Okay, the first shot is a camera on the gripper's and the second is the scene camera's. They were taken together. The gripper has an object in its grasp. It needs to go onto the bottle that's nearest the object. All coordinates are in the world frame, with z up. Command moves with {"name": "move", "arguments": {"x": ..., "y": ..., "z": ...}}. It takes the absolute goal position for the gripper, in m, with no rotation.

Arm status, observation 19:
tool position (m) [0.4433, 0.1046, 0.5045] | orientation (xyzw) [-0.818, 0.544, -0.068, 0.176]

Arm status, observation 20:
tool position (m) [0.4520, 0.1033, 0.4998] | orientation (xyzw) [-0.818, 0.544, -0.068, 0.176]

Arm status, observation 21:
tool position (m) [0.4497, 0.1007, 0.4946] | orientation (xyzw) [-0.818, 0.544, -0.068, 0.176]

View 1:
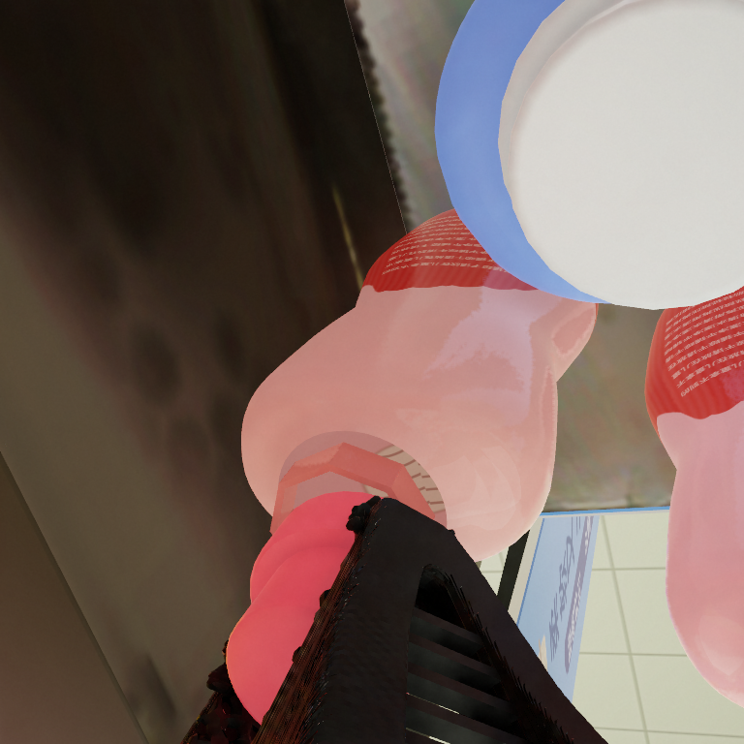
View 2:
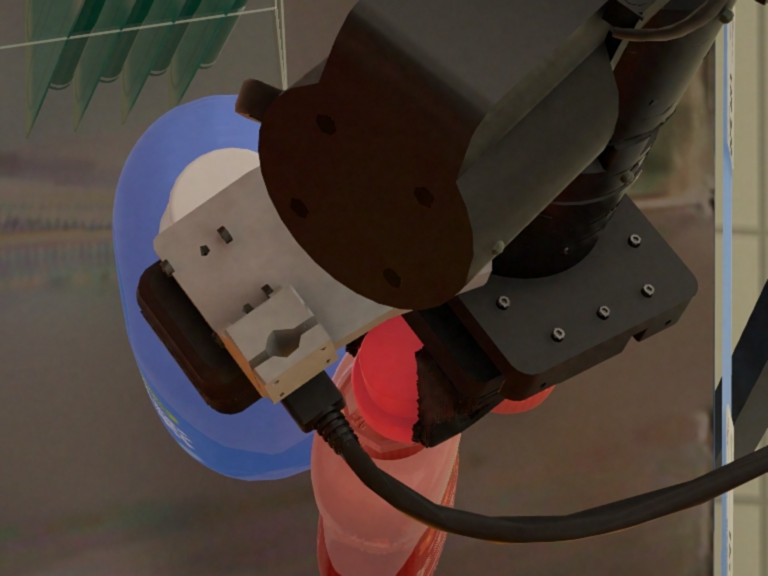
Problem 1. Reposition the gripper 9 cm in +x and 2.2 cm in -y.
{"name": "move", "arguments": {"x": 0.5397, "y": 0.0787, "z": 0.4946}}
